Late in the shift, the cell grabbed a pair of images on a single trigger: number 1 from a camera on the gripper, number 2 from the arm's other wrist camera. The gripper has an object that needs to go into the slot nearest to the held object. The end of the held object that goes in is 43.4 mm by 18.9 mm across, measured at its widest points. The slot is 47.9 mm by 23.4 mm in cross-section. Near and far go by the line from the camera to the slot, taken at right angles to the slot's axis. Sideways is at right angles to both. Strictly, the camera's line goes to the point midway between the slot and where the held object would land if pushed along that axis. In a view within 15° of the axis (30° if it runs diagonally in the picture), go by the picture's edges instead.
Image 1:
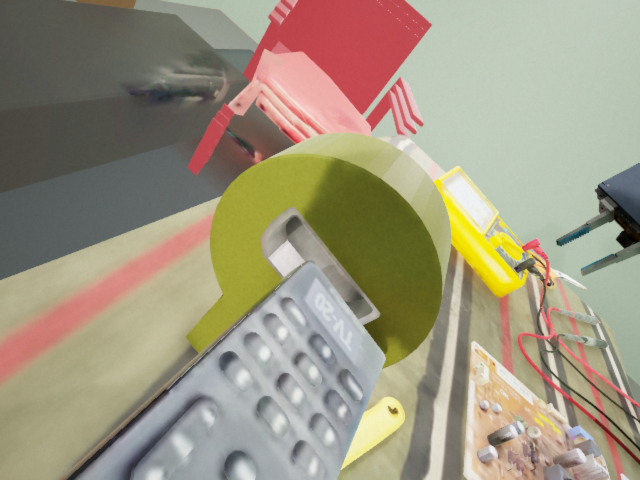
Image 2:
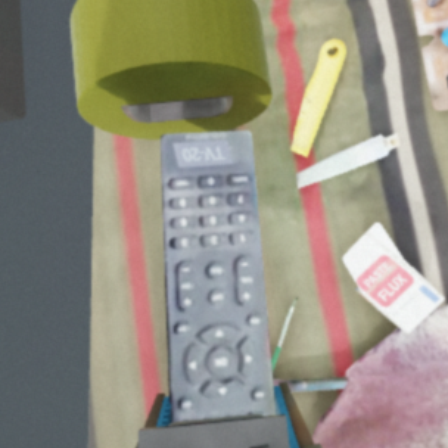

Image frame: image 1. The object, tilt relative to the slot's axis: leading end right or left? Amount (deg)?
3° right
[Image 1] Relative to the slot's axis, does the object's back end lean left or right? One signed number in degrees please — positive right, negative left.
-3
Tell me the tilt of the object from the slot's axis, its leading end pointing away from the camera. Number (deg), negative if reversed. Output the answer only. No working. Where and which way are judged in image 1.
1
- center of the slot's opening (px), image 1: (314, 276)
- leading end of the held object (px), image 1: (330, 318)
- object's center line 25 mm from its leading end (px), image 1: (298, 363)
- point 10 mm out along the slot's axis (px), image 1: (304, 289)
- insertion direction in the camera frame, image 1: [0.35, -0.41, 0.84]
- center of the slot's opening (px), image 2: (180, 110)
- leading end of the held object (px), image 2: (206, 137)
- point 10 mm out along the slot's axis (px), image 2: (182, 129)
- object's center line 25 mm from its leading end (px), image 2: (209, 187)
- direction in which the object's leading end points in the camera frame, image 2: [-0.07, -0.99, 0.11]
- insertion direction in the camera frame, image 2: [-0.13, -0.99, 0.11]
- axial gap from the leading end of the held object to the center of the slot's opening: 18 mm
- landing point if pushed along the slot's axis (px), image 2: (202, 103)
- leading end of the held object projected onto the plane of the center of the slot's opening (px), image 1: (345, 292)
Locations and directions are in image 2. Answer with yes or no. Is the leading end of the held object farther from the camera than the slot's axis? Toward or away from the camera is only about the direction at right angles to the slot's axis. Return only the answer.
no
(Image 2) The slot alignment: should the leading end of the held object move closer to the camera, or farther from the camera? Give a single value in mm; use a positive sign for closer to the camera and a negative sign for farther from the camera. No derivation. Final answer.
-7
